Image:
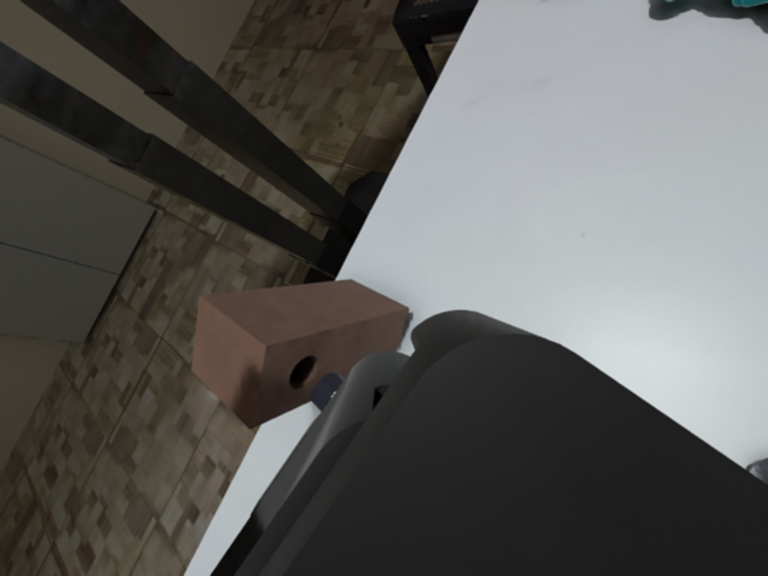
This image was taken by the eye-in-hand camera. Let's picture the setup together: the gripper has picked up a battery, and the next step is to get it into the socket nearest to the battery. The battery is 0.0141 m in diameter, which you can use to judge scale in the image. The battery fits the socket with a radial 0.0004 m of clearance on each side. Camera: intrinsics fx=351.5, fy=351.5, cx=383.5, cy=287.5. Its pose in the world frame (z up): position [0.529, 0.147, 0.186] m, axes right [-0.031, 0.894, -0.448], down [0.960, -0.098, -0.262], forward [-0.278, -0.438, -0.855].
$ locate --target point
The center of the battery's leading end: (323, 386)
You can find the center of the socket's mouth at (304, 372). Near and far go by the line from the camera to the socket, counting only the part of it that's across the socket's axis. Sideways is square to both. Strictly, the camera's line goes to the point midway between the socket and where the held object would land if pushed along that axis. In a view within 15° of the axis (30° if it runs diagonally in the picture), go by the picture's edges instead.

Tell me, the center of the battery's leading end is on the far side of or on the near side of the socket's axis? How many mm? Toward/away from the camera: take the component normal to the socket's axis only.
far side, 0.4 mm
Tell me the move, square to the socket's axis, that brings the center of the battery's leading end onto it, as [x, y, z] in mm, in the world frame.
[0.0, 0.0, 0.5]
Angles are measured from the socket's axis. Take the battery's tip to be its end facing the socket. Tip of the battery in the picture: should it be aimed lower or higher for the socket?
lower
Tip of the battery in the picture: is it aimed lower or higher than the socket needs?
higher
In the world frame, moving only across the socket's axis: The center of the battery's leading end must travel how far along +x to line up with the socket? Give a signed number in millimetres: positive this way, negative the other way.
0.0
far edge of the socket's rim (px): (312, 378)
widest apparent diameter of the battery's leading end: 38 px
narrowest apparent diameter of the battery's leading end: 16 px
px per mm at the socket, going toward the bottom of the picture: 2.6
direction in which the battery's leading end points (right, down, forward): [-0.71, -0.51, 0.48]
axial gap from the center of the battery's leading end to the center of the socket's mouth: 10.8 mm
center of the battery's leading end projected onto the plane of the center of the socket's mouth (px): (305, 372)
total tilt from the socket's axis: 8.8 deg
